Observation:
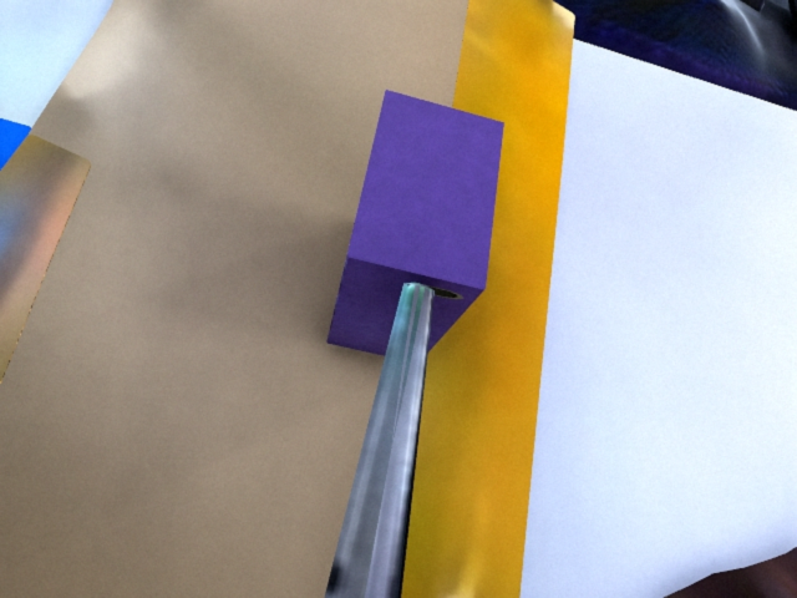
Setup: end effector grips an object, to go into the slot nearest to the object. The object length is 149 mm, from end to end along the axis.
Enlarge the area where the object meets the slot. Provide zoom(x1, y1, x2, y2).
zoom(260, 240, 510, 490)
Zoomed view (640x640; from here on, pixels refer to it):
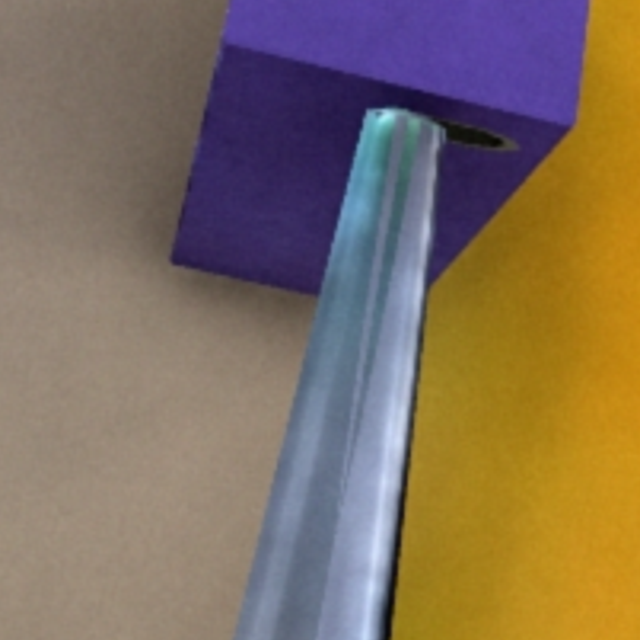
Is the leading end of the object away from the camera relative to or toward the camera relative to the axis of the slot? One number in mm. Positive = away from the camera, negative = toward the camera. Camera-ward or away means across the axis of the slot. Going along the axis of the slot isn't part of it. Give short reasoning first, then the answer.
Leading end at [407, 113], slot at [446, 130]
Gap along the axis ≈ 1.8 mm
Pushed straight in, it lands at [410, 96]
Its miss has a component of 27.9 px toward the camera
Scale that way ≈ 4.37 px/mm
Offset = 27.9 / 4.37 = 6.4 mm
Answer: -6.4
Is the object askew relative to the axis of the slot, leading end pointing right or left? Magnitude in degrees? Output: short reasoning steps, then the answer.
Leading end at [407, 113]
30 mm back along its center line: [352, 421]
If it were straight, that would be at [355, 422]
The difference has a component of 3.9 px left
At about 11.51 px/mm, that's 3.9 / 11.51 = 0.3 mm
Its tail end leans asin(0.3 / 30) = 1° that way, so its leading end points right
Answer: right, 1°
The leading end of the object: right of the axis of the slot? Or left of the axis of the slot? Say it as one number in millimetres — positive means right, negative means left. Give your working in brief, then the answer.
Leading end at [407, 113], slot at [446, 130]
Gap along the axis ≈ 1.8 mm
Pushed straight in, it lands at [410, 96]
Its miss has a component of 40.7 px left
Scale that way ≈ 10.19 px/mm
Offset = 40.7 / 10.19 = 4.0 mm
Answer: -4.0
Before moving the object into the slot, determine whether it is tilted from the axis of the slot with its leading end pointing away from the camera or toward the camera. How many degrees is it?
0°
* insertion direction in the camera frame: [0.17, -0.90, 0.39]
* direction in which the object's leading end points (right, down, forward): [0.18, -0.90, 0.40]
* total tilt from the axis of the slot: 1°
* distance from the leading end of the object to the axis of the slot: 7.5 mm
